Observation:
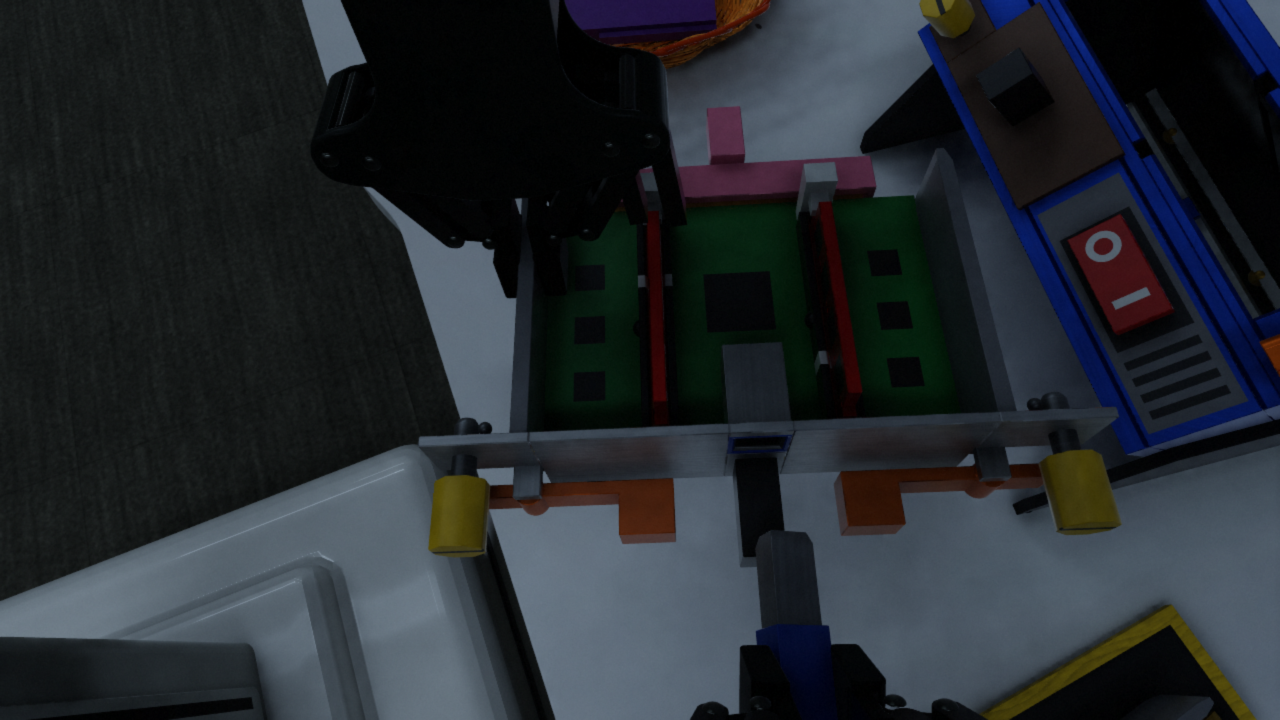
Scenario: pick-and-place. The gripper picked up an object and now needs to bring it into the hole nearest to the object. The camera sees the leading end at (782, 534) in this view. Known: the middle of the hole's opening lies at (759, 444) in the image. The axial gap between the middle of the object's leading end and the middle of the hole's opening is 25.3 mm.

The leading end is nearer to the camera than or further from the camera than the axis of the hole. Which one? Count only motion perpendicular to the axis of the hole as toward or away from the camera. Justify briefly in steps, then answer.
Leading end at (782, 534), hole at (759, 444)
Gap along the axis ≈ 25.3 mm
Pushed straight in, it lands at (773, 441)
Its miss has a component of 2.4 px nearer to the camera
Scale that way ≈ 1.22 px/mm
Offset = 2.4 / 1.22 = 2.0 mm
=> nearer

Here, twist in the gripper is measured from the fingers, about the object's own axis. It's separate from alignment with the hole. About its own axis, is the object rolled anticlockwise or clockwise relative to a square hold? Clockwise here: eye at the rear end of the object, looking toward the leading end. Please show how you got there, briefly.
Across its leading end, its midline runs from (763, 532) to (801, 535)
Square in the fingers, that would run from (761, 534) to (803, 533)
So it's rolled about 16° clockwise
=> clockwise

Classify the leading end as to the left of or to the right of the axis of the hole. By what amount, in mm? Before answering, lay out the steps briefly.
Leading end at (782, 534), hole at (759, 444)
Gap along the axis ≈ 25.3 mm
Pushed straight in, it lands at (773, 441)
Its miss has a component of 14.5 px to the right
Scale that way ≈ 3.7 px/mm
Offset = 14.5 / 3.7 = 3.9 mm
=> right, 3.9 mm

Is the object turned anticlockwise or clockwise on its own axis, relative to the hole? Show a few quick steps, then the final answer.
Across its leading end, its midline runs from (763, 532) to (801, 535)
Matched to the hole, that would run from (761, 534) to (804, 533)
So it's rolled about 21° clockwise
=> clockwise

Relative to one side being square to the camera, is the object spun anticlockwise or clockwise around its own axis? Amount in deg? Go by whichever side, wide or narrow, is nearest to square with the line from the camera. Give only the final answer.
clockwise, 28°

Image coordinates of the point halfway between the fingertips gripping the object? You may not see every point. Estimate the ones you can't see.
(798, 680)

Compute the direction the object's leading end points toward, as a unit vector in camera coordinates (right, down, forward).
[-0.01, -0.90, 0.45]

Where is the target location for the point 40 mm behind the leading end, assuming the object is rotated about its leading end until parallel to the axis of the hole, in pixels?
(799, 704)
